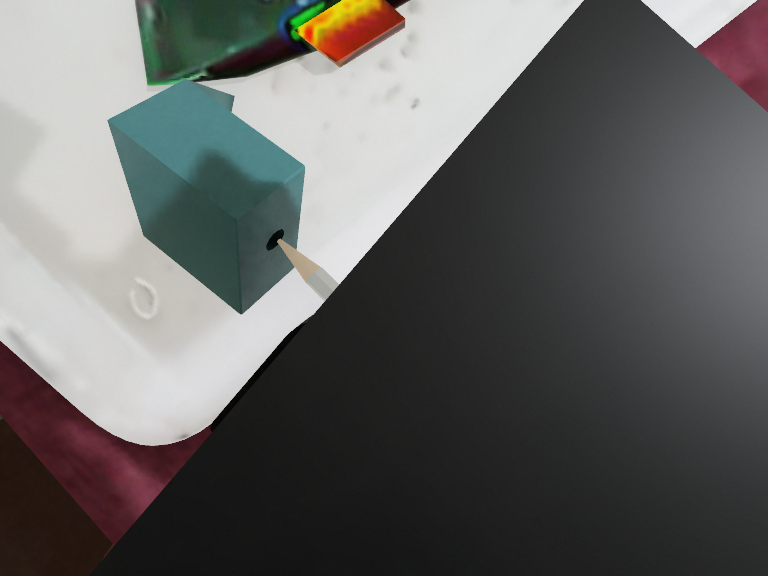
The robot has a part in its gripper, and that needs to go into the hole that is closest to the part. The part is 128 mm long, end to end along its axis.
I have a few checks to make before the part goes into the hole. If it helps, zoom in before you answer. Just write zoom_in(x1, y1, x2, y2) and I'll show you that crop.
zoom_in(250, 200, 350, 300)
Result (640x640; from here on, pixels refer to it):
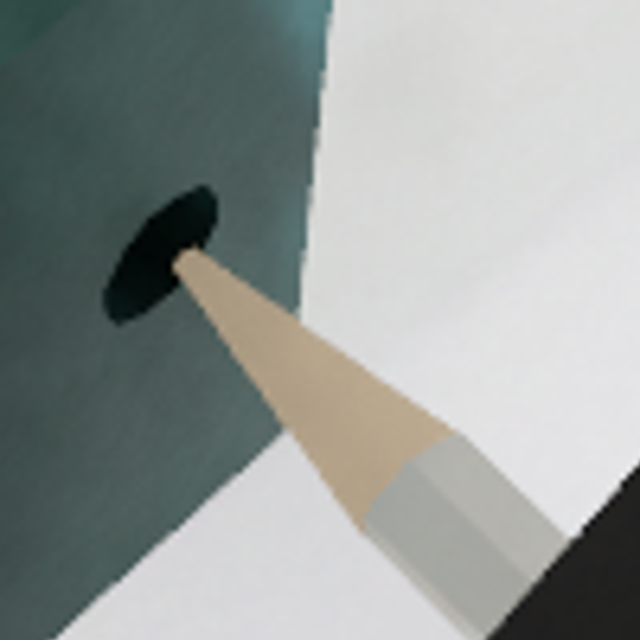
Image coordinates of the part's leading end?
(185, 258)
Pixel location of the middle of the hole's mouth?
(161, 255)
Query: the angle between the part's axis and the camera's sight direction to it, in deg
68
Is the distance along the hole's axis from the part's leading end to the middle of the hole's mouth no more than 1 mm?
Yes
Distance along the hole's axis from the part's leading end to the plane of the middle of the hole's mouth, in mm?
0 mm
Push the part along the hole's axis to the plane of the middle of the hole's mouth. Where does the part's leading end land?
(182, 256)
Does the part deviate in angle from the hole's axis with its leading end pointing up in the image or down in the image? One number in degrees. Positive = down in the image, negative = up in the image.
-7
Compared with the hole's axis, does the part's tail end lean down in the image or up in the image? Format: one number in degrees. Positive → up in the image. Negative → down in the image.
-7
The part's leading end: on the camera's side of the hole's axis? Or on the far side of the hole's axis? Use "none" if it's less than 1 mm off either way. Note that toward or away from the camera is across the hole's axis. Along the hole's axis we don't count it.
Far side
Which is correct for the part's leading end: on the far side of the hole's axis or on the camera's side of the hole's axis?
Far side
